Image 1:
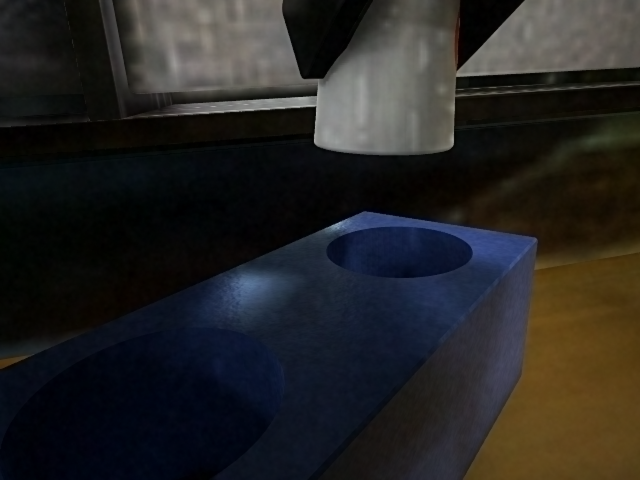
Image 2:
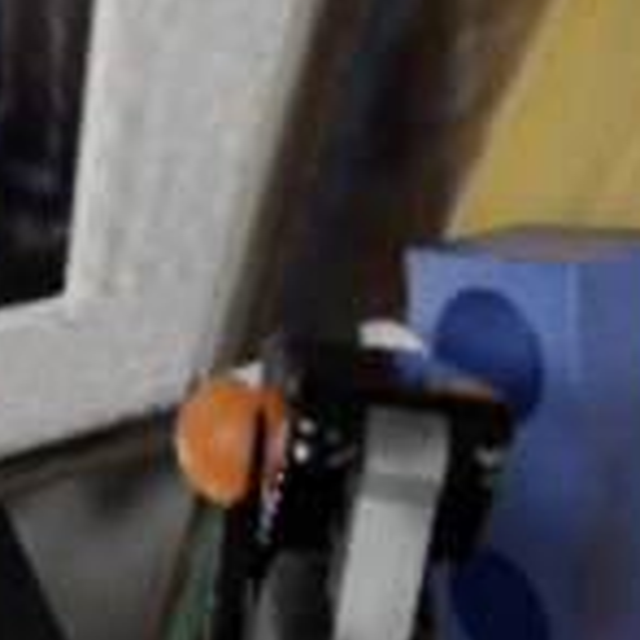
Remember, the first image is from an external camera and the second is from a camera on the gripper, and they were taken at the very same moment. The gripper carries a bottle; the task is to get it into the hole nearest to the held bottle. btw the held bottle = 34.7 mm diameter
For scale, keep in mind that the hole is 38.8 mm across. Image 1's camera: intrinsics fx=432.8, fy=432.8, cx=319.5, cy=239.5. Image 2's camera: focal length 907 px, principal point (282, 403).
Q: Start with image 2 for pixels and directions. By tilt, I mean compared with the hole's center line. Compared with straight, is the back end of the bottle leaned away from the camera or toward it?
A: Toward the camera

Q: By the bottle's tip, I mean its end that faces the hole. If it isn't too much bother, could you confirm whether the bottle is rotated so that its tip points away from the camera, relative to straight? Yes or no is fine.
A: Yes

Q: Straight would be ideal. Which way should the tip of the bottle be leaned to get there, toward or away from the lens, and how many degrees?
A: Toward the lens, 3.3°

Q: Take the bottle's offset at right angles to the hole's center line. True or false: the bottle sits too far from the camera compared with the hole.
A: True
